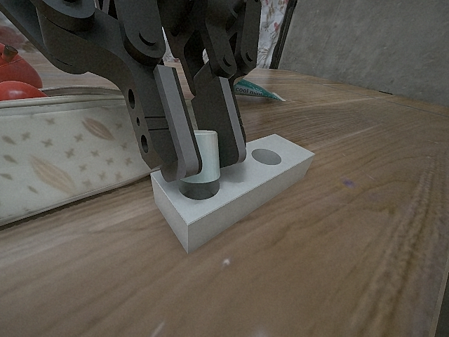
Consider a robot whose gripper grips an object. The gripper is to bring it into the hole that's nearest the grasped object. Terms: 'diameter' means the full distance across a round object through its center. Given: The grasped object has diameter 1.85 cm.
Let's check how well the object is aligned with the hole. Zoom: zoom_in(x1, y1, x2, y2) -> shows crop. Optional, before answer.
zoom_in(140, 120, 270, 250)
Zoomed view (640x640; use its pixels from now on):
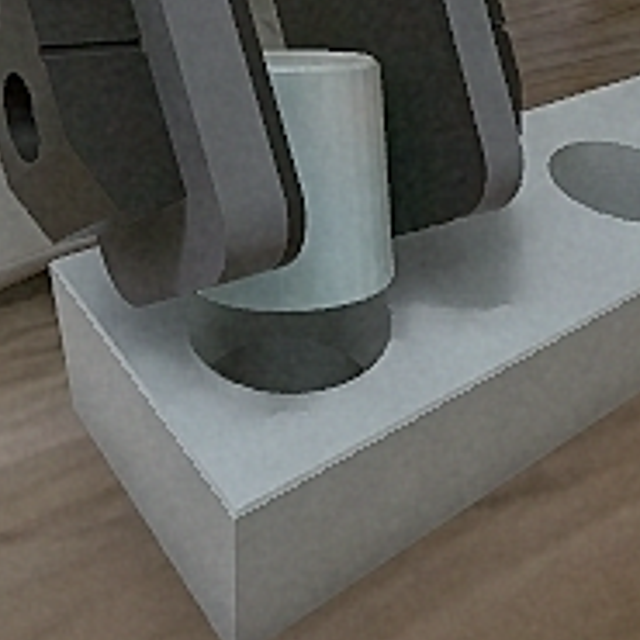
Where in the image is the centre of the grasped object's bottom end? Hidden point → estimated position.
(294, 274)
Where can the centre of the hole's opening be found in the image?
(291, 318)
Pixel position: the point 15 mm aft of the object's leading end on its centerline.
(288, 114)
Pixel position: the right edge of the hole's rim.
(392, 321)
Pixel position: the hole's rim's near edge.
(287, 394)
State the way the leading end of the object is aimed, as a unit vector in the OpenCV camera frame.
[-0.01, 0.96, 0.29]
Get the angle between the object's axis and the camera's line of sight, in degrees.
71°
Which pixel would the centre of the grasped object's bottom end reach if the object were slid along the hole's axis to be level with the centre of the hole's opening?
(292, 318)
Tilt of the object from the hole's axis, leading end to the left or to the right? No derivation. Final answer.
Right
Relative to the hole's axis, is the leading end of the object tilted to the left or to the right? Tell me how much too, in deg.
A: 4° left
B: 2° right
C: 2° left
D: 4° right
D
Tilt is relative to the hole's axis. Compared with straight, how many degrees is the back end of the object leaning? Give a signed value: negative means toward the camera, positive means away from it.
+20°
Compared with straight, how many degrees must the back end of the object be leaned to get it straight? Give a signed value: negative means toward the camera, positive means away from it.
-20°
